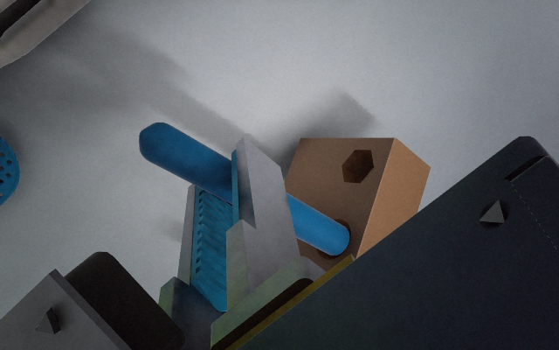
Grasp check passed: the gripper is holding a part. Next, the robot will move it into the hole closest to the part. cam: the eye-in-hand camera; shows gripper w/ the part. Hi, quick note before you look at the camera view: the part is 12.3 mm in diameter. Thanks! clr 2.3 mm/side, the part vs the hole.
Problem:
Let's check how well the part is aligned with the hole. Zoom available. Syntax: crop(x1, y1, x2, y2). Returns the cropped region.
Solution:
crop(280, 190, 390, 300)
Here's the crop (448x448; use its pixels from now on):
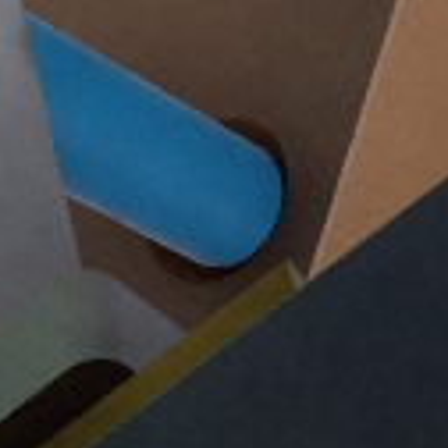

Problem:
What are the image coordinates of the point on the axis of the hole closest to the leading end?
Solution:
(208, 196)

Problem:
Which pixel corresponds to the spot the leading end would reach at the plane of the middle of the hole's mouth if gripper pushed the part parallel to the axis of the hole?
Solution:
(236, 209)

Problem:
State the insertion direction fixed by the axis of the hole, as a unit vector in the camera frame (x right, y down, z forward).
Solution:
[0.65, 0.42, 0.63]

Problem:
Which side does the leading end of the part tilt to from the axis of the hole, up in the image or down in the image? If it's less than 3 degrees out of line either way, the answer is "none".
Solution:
none

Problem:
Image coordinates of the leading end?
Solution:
(230, 205)

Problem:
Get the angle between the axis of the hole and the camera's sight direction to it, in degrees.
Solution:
44

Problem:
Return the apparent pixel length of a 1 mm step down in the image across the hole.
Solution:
10.5

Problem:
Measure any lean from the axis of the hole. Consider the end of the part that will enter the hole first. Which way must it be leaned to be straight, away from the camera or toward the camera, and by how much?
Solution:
Toward the camera, 2°

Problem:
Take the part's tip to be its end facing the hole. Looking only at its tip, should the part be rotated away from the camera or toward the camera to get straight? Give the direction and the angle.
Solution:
Toward the camera, 2°

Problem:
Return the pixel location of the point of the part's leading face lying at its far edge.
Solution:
(188, 181)

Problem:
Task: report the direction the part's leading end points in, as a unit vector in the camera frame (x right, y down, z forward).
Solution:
[0.64, 0.39, 0.66]

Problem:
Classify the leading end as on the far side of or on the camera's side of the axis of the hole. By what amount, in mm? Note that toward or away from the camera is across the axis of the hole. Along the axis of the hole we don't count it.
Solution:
3.1 mm to the camera's side

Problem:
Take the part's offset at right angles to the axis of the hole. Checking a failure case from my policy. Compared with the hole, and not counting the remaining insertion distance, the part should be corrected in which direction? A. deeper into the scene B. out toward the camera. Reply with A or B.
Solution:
A
